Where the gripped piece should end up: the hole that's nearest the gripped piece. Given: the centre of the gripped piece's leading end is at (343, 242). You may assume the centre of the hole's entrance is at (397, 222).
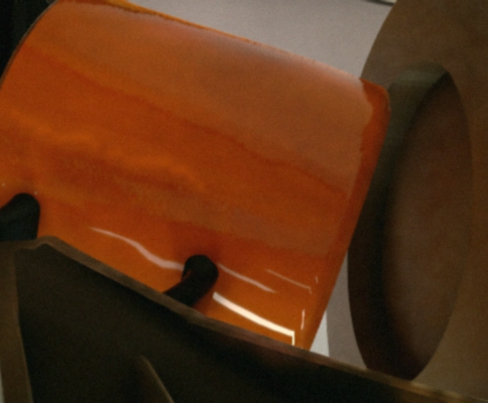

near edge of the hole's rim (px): (470, 227)
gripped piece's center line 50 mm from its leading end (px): (168, 182)
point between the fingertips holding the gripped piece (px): (63, 287)
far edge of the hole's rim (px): (349, 219)
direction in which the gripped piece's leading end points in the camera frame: [0.92, 0.32, -0.20]
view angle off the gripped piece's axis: 88°
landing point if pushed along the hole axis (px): (396, 248)
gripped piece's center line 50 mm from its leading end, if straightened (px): (155, 222)
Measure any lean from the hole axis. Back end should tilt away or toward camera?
toward
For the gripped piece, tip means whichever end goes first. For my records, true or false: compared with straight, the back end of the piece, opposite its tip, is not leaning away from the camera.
False
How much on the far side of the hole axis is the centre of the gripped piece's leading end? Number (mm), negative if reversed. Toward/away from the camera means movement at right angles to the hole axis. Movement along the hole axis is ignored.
-1.9
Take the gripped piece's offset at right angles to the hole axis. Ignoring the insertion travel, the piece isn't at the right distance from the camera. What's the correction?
Move it farther from the camera.
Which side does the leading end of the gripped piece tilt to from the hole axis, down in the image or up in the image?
down
